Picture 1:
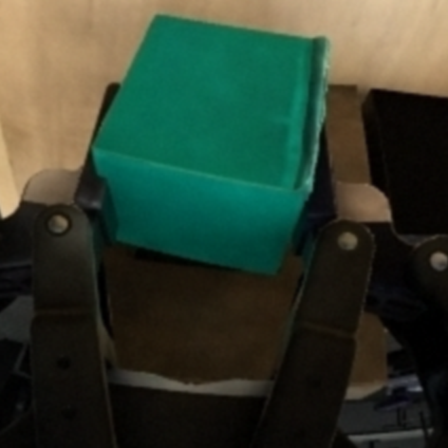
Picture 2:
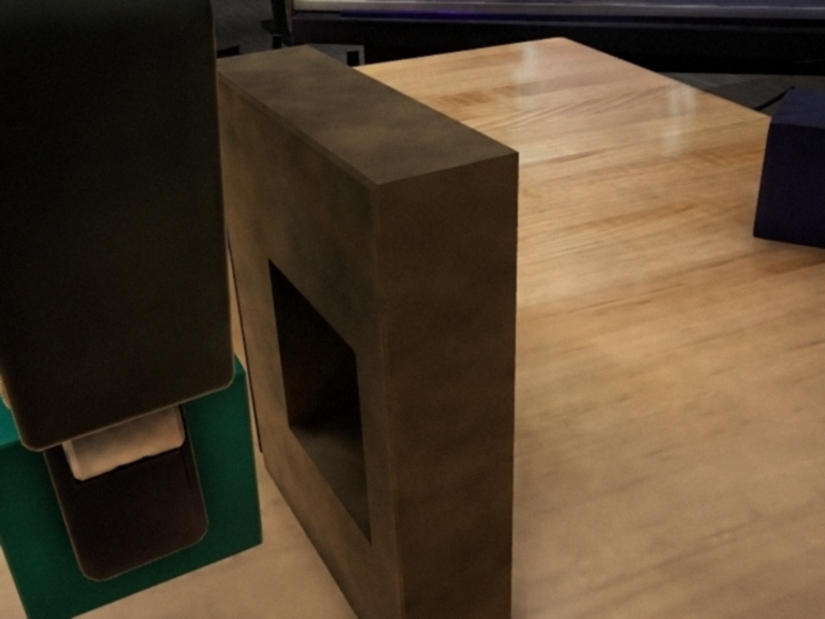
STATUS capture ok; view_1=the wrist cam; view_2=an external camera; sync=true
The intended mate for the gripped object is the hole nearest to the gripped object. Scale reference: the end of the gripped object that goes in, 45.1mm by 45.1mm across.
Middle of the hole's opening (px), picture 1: [211, 201]
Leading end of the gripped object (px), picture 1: [214, 191]
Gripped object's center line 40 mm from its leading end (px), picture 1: [221, 102]
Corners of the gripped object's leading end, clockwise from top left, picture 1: [160, 117], [301, 143], [280, 277], [112, 239]
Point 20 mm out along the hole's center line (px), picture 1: [215, 169]
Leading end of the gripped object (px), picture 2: [216, 392]
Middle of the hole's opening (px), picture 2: [317, 395]
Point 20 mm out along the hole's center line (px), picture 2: [227, 424]
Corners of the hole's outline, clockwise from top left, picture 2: [266, 255], [355, 352], [372, 547], [289, 428]
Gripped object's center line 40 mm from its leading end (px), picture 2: [6, 457]
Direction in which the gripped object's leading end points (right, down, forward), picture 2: [0.88, -0.26, 0.40]
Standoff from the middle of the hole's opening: 21 mm
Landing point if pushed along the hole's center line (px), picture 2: [312, 363]
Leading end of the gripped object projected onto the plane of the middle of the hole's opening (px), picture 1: [210, 223]
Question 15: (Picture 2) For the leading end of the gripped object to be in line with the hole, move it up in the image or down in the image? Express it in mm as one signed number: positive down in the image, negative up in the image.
+7
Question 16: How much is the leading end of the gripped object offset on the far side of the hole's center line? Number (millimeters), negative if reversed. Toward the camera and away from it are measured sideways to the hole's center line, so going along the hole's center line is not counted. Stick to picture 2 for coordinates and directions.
-5
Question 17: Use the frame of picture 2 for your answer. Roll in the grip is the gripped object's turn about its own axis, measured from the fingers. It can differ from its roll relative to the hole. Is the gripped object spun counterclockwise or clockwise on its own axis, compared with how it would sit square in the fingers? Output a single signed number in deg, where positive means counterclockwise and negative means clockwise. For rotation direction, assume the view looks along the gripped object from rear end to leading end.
-10
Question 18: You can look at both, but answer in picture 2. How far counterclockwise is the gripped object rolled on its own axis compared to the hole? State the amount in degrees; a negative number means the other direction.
-8
